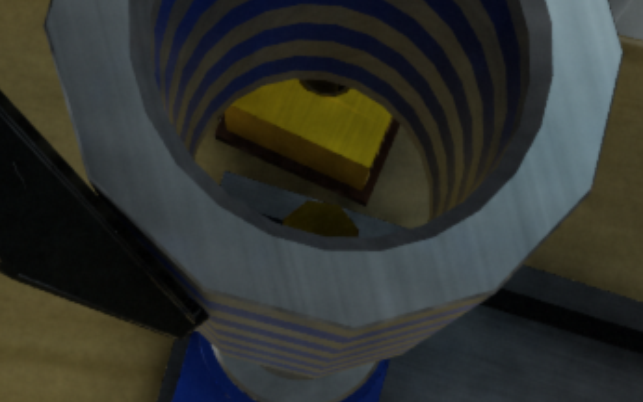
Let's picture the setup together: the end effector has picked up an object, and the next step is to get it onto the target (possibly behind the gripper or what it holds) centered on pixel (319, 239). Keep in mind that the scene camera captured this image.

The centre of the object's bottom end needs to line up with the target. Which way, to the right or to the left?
Right
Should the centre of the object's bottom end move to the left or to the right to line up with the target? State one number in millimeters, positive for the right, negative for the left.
1.8
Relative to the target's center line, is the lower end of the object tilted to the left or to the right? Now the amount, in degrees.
Left, 1 degree
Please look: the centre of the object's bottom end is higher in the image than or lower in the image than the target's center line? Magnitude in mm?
Higher, 2.0 mm
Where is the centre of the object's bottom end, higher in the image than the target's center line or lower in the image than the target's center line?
Higher
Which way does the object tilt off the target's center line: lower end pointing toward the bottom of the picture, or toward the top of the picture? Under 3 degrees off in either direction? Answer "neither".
neither
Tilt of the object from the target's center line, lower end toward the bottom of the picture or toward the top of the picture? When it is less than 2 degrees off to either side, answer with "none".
none
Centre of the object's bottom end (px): [311, 201]
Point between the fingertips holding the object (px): [364, 147]
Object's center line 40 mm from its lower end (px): [343, 61]
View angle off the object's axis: 17 degrees
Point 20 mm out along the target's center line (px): [328, 198]
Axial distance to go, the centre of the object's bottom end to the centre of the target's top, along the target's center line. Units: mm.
Unclear when looking along the axis: roughly 3 to 17 mm. A side view would help.
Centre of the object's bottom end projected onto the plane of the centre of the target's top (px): [307, 225]
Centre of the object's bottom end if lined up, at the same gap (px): [324, 216]
